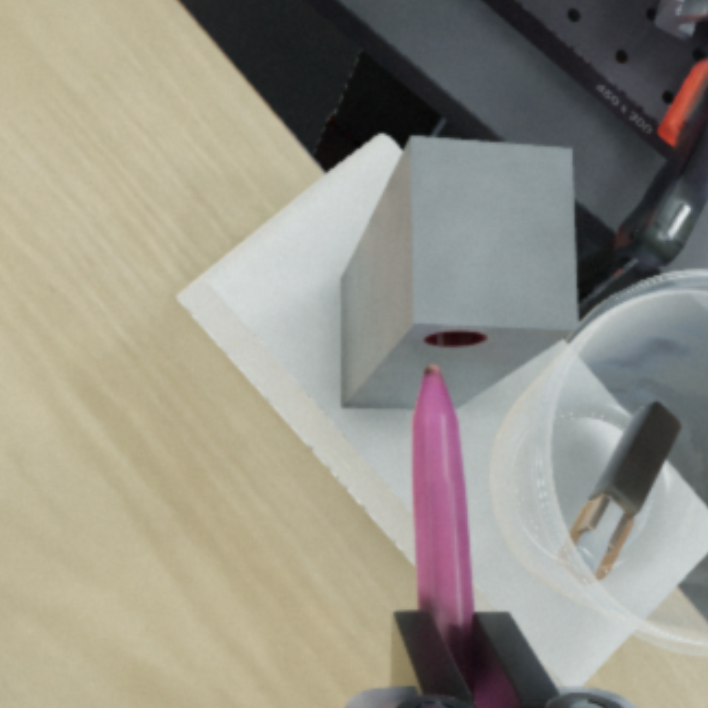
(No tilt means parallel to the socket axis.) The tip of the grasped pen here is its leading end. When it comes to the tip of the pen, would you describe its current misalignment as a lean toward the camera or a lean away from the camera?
Away

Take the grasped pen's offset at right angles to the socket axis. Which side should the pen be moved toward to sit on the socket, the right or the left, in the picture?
right

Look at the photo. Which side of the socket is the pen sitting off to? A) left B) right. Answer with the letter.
A

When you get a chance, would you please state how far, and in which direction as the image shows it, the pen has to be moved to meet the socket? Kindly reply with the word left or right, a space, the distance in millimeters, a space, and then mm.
right 5 mm

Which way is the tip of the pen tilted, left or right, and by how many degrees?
Left, 2.2 degrees

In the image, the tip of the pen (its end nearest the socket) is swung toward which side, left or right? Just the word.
left

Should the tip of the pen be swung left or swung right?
It should be swung right.
